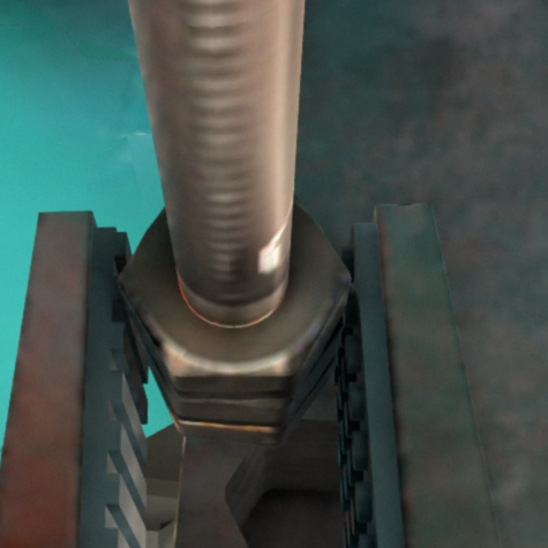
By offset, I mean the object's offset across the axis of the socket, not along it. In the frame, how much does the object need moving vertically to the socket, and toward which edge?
8.8 mm, toward the bottom edge

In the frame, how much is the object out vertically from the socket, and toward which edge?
8.8 mm, toward the top edge

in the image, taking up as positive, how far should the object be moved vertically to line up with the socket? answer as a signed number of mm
-8.8 mm

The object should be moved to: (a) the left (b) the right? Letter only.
b

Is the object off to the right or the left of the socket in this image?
The left

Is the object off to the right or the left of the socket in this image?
The left
